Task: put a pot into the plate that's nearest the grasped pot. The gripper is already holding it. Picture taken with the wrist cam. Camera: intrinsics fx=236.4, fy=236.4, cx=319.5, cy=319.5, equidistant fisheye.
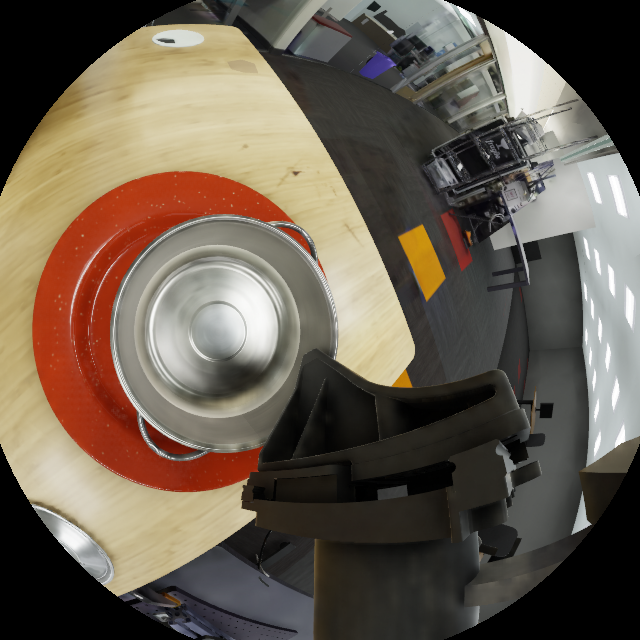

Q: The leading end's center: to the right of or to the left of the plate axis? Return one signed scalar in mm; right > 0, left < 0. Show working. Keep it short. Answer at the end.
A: Leading end at [218, 331], plate at [190, 328]
Gap along the axis ≈ 7.1 mm
Pushed straight in, it lands at [216, 331]
Its miss has a component of 26.5 px right
Scale that way ≈ 1.36 px/mm
Offset = 26.5 / 1.36 = 19.5 mm
So: 19.5
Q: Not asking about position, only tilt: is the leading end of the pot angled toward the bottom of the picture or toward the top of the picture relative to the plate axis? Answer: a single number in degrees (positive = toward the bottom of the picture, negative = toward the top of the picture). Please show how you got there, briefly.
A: Leading end at [218, 331]
50 mm back along its center line: [233, 335]
If it were straight, that would be at [237, 327]
The difference has a component of 8.2 px toward the bottom of the picture
At about 2.04 px/mm, that's 8.2 / 2.04 = 4.0 mm
Its back end leans asin(4.0 / 50) = 5° that way, so its leading end points toward the top of the picture
So: -5
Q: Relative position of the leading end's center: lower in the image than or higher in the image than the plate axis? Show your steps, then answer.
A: Leading end at [218, 331], plate at [190, 328]
Gap along the axis ≈ 7.1 mm
Pushed straight in, it lands at [216, 331]
Its miss has a component of 2.2 px toward the bottom of the picture
Scale that way ≈ 1.42 px/mm
Offset = 2.2 / 1.42 = 1.5 mm
So: lower
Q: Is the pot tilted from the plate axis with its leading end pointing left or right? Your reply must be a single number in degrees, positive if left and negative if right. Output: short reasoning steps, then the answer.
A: Leading end at [218, 331]
50 mm back along its center line: [233, 335]
If it were straight, that would be at [237, 327]
The difference has a component of 3.3 px left
At about 1.94 px/mm, that's 3.3 / 1.94 = 1.7 mm
Its back end leans asin(1.7 / 50) = 2° that way, so its leading end points right
So: -2
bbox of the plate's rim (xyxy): [39, 176, 331, 488]
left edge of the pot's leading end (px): [147, 327]
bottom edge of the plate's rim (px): [203, 487]
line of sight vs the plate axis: 5°
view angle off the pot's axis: 9°
